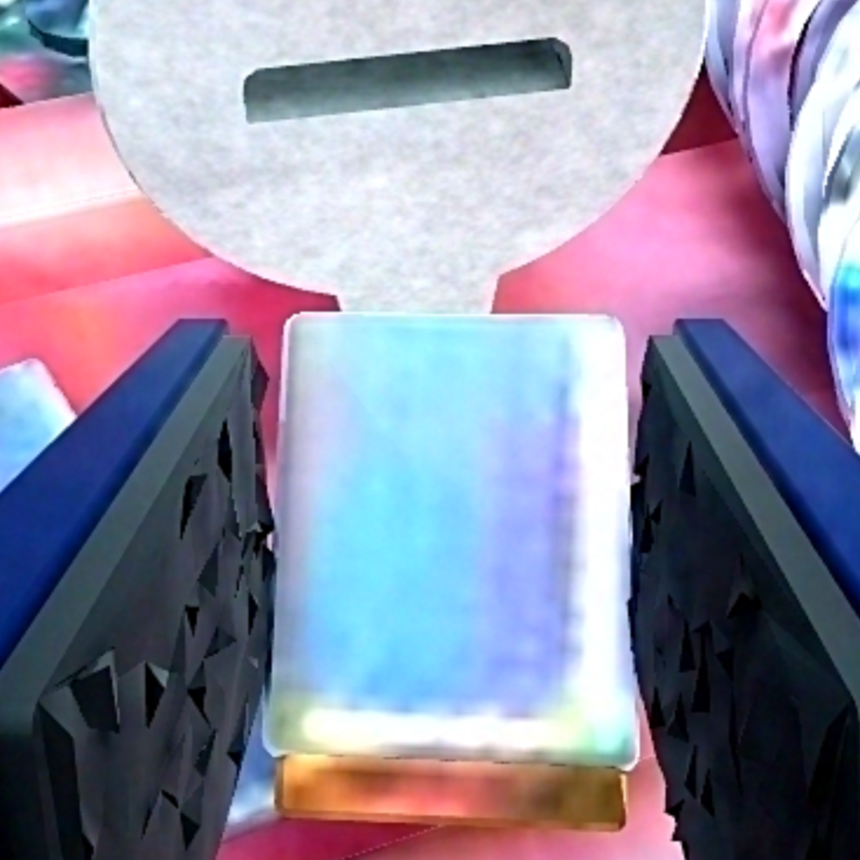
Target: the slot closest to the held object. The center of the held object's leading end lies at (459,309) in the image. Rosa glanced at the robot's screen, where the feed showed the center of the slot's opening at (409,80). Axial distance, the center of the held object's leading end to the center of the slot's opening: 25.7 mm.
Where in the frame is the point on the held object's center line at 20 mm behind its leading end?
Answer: (458,551)
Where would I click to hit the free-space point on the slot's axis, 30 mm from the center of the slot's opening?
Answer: (465,320)
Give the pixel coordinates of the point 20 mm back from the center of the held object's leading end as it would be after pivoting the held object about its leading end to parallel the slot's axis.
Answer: (505,510)
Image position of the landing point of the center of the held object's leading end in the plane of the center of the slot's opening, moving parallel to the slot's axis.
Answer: (413,110)
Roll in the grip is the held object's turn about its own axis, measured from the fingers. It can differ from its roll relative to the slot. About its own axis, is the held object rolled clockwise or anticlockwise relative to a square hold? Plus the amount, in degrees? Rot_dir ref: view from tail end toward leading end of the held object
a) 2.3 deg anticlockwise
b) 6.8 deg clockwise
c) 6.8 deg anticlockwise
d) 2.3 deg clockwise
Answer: b
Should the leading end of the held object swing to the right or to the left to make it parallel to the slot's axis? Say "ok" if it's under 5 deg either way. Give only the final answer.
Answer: left
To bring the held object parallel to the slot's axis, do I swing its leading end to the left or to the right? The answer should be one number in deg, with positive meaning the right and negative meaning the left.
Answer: -12.3
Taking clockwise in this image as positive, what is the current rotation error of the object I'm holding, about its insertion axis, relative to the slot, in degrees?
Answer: +5.4°
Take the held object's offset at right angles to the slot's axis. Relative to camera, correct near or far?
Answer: Near
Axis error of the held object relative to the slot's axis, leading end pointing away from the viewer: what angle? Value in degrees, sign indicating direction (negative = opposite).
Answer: -19.7
